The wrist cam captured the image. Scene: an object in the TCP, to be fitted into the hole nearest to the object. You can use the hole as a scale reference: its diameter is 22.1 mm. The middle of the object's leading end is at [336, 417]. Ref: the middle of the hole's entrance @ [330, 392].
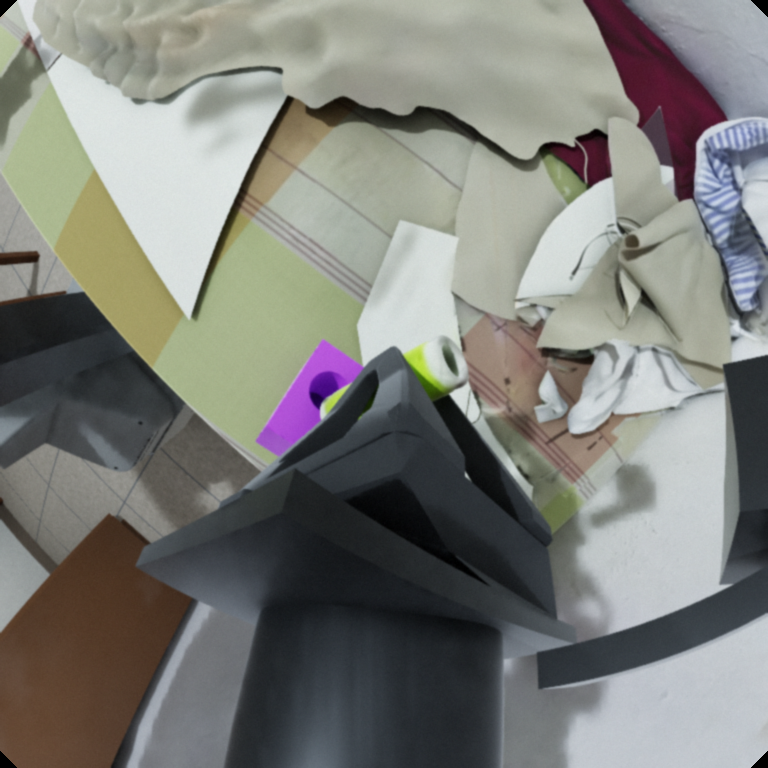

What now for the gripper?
Swing the object's rear end 22 degrees left and 10 degrees toward the bottom of the picture, pivoting on its leading end. Shift the object 15.2 mm toward the top of the picture. Then slide it straight in.
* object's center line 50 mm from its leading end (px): [421, 375]
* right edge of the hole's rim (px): [351, 395]
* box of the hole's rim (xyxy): [309, 371, 351, 414]
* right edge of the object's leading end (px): [352, 422]
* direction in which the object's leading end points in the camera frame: [-0.73, 0.37, 0.58]
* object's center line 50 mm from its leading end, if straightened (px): [382, 387]
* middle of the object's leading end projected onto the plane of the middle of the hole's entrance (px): [329, 422]
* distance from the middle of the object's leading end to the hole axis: 15.2 mm
